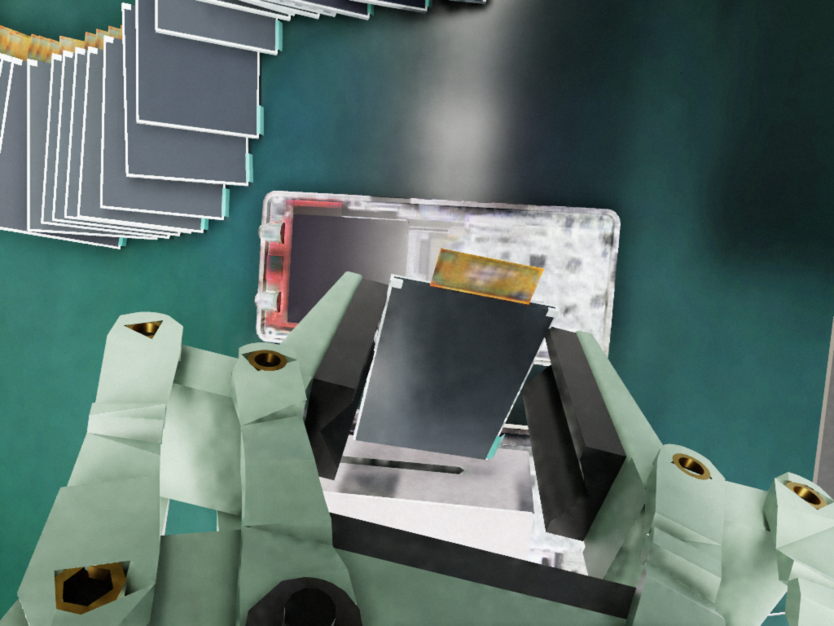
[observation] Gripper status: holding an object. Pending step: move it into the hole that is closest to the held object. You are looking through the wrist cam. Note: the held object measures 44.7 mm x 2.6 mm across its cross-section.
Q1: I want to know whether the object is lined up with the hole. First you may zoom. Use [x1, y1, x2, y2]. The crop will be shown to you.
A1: [180, 170, 580, 570]
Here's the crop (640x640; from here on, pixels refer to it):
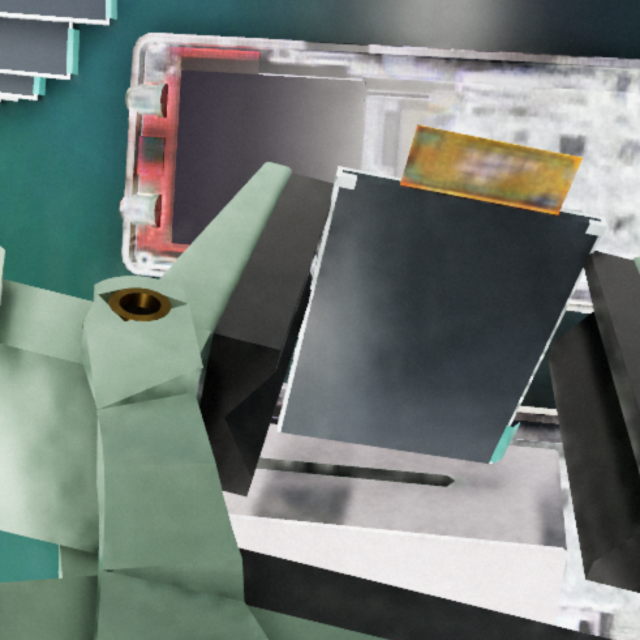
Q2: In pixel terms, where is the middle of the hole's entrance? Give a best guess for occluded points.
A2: (344,471)
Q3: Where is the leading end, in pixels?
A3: (390,447)
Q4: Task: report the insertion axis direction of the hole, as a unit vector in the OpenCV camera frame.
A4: [-0.01, 0.88, 0.48]
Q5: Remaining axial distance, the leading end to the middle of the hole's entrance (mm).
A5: 10.6 mm
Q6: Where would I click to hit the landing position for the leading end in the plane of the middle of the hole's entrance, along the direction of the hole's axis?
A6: (389,487)
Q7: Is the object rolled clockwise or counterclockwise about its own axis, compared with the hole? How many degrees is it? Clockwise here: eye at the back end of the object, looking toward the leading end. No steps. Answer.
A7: counterclockwise, 7°
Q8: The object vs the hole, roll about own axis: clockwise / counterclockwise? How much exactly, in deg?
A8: counterclockwise, 7°
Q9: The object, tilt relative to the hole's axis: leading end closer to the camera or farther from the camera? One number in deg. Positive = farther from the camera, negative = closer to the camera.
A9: 9
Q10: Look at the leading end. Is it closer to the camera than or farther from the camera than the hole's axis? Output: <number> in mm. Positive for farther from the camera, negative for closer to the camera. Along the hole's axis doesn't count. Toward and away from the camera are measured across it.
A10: -4.5
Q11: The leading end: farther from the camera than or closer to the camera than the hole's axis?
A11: closer
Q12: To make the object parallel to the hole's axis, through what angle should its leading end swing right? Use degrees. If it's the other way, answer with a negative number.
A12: 11
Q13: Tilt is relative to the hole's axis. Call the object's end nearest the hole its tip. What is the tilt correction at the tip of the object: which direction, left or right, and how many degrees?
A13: Right, 11°
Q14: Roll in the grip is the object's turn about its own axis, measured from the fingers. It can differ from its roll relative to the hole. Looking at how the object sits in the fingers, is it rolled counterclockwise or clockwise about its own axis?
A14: counterclockwise
